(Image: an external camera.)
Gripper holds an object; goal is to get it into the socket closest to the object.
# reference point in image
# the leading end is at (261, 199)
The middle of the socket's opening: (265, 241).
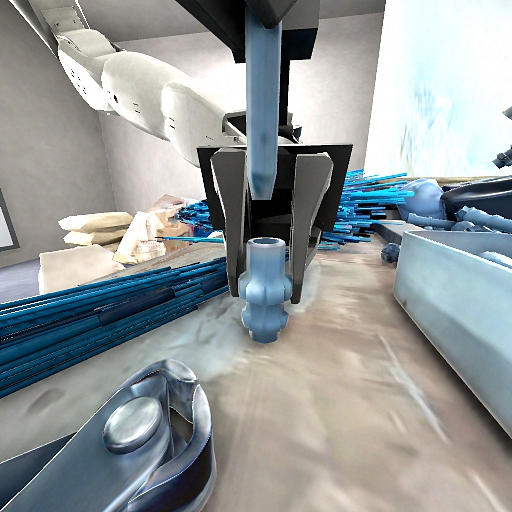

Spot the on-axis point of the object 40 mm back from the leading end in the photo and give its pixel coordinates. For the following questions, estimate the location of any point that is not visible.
(263, 65)

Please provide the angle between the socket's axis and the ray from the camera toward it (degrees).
77.7°

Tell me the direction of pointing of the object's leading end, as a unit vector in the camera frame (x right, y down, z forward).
[-0.01, 0.96, 0.27]

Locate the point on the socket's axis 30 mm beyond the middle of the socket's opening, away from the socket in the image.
(266, 157)

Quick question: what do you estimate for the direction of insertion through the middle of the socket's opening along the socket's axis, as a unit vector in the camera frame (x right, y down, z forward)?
[0.00, 0.96, 0.28]

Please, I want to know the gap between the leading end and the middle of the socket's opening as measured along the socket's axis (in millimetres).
15.7 mm

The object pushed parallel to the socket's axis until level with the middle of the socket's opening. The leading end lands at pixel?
(261, 242)

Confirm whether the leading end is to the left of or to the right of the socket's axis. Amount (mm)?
Left, 1.8 mm

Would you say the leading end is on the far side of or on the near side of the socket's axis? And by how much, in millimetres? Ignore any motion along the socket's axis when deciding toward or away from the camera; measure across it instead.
Near side, 1.6 mm

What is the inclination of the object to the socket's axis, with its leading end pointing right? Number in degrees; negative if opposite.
-0.6
